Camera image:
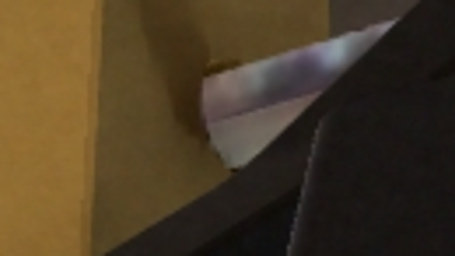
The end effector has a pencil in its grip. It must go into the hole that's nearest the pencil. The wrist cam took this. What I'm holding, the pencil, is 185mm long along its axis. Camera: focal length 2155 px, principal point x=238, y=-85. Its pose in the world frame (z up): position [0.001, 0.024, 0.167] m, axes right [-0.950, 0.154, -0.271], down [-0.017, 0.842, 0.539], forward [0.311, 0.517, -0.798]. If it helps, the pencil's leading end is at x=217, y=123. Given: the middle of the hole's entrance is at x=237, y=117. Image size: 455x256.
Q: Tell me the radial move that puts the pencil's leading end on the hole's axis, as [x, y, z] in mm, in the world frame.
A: [-0.9, 2.3, -4.1]

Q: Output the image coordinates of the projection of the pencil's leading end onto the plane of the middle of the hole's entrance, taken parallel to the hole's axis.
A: x=206, y=126

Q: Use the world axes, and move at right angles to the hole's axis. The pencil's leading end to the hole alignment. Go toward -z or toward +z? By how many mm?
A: 4.1 mm -z

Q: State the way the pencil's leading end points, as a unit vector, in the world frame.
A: [0.95, 0.27, 0.14]

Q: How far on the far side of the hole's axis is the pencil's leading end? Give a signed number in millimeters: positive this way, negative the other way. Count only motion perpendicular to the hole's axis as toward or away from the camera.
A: -4.7

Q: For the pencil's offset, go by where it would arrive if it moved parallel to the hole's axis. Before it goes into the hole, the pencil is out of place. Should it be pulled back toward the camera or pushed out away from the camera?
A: Pushed out

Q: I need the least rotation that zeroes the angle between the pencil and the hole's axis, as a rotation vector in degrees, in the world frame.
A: [-3, 8, 5]

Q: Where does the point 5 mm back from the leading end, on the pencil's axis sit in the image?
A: x=279, y=104

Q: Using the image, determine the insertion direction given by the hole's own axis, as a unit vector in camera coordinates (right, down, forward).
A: [-0.83, 0.28, 0.47]

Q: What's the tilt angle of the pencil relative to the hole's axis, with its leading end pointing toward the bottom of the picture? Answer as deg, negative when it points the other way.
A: 0

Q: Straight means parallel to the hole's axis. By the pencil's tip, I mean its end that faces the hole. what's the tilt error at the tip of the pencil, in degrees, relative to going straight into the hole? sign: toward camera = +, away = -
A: +9°

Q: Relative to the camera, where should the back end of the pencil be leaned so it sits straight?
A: Toward the camera

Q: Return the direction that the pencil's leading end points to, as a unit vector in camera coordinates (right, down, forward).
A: [-0.90, 0.29, 0.32]
